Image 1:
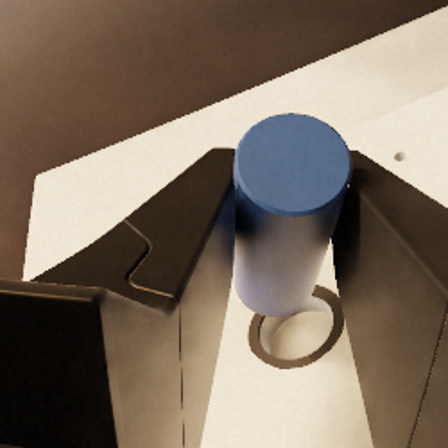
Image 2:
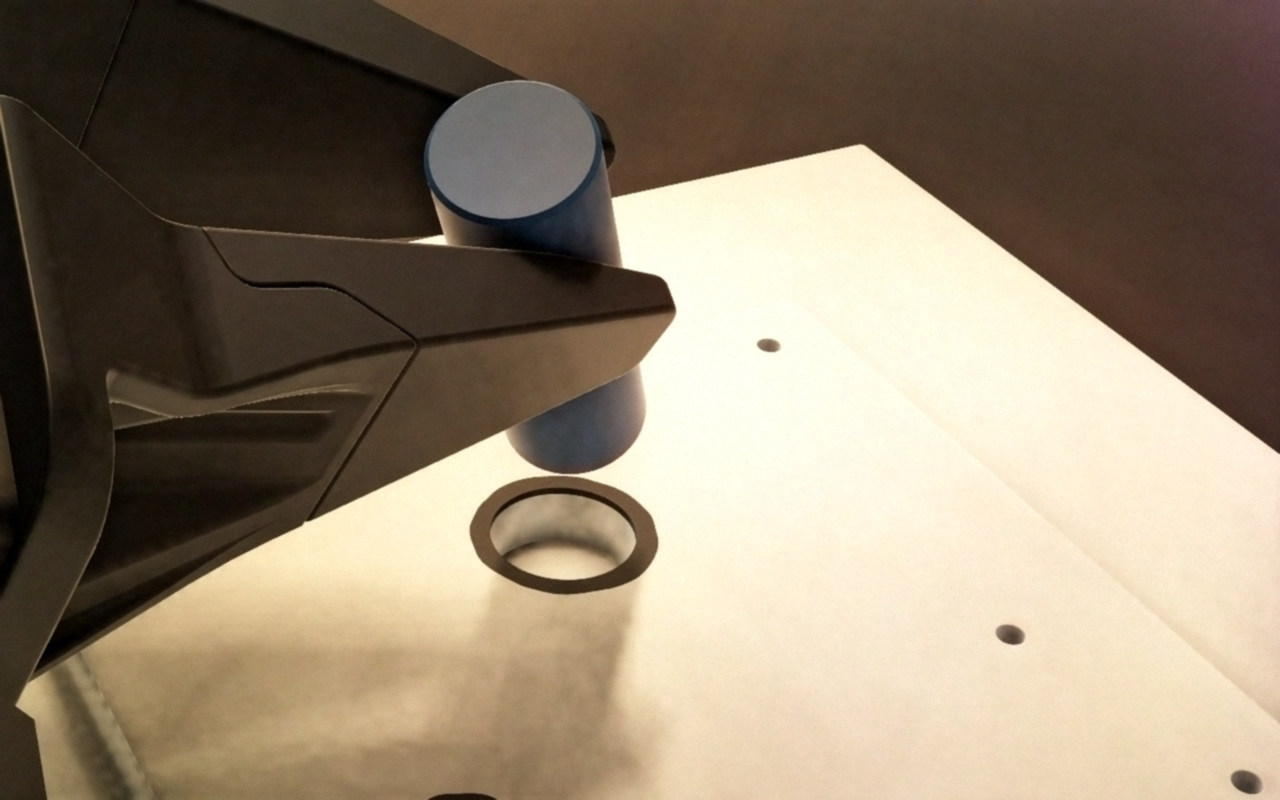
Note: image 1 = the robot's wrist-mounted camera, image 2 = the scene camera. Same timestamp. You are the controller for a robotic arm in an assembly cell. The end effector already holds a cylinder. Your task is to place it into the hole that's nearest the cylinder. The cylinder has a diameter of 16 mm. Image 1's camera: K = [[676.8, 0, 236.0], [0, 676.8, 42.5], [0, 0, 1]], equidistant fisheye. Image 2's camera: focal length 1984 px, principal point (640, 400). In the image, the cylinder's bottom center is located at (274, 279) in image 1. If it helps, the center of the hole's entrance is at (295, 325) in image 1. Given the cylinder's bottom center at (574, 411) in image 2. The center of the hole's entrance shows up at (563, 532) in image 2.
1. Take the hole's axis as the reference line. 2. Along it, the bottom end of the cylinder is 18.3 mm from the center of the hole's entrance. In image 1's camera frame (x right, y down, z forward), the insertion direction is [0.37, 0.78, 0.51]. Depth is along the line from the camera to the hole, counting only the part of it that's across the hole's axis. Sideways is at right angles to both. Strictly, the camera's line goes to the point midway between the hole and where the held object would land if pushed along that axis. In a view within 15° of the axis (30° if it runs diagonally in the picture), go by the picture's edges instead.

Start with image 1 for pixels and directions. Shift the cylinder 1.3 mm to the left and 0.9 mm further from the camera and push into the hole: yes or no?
No. Swing the cylinder's upper end 12° to the left and 25° further from the camera, pivoting on its bottom. Then make that move, and slide it straight in.
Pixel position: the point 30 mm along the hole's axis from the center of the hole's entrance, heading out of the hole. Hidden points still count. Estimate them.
(246, 245)
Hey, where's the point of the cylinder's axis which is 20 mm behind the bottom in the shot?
(280, 242)
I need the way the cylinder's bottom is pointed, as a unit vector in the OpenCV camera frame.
[-0.01, 0.63, 0.78]
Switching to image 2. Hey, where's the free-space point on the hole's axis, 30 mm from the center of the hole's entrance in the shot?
(579, 315)
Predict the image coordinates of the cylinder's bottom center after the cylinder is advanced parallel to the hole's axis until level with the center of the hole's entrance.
(564, 540)
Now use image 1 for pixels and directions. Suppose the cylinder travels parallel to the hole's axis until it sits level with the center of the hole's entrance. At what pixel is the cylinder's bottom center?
(302, 325)
